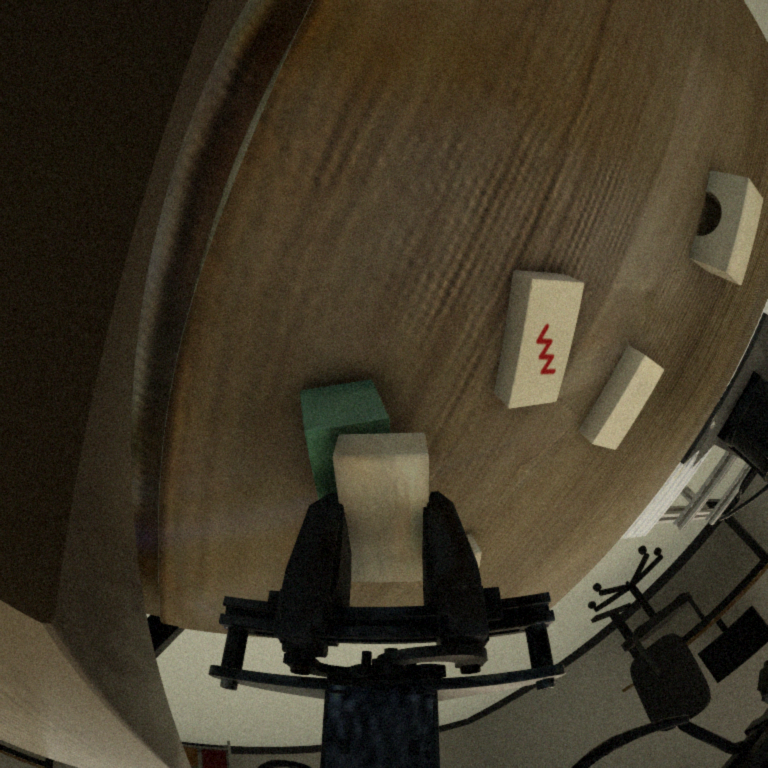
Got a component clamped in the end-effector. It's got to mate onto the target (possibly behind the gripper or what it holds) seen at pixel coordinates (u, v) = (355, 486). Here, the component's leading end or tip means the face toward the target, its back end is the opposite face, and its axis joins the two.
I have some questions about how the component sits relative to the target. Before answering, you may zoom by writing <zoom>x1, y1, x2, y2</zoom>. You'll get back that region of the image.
<zoom>250, 370, 500, 620</zoom>
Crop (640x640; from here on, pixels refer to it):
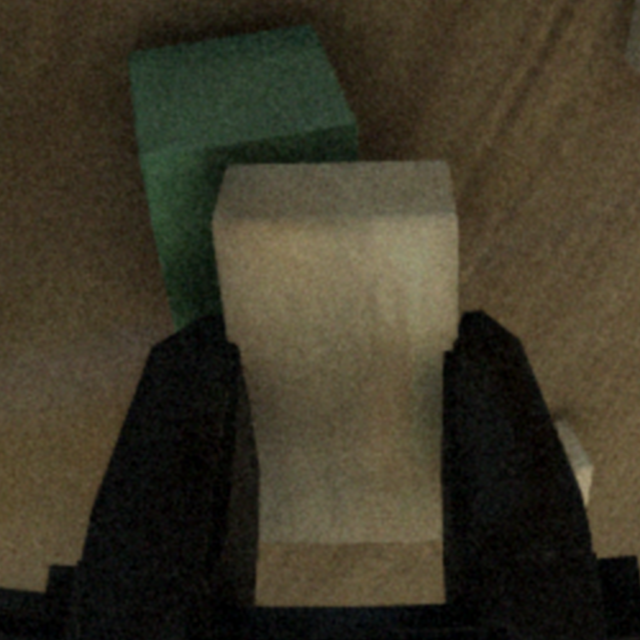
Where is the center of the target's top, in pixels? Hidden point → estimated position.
(268, 299)
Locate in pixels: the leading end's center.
(349, 339)
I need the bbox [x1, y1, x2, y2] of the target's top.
[137, 120, 369, 435]
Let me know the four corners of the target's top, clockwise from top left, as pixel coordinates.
(137, 158), (361, 120), (369, 401), (197, 435)
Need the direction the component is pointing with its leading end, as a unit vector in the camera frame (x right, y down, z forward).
[0.02, -0.35, 0.94]
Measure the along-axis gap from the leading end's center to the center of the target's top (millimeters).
11.0 mm
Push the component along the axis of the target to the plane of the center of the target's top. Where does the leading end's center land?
(331, 289)
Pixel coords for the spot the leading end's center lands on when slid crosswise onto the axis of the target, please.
(283, 350)
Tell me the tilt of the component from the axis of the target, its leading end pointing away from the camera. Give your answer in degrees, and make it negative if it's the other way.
12
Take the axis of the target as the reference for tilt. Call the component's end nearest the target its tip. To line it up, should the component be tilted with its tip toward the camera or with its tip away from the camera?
Tilt it 12° with its tip toward the camera.
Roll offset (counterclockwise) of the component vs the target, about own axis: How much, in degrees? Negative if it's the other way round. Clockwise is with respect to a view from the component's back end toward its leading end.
0
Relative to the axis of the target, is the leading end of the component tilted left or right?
right
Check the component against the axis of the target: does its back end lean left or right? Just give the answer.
left
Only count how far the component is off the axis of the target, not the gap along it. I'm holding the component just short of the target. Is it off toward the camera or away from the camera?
It's off away from the camera.
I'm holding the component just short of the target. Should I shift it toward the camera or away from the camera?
I should shift it toward the camera.
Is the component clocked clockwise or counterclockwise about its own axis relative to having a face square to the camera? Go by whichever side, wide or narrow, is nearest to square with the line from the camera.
counterclockwise
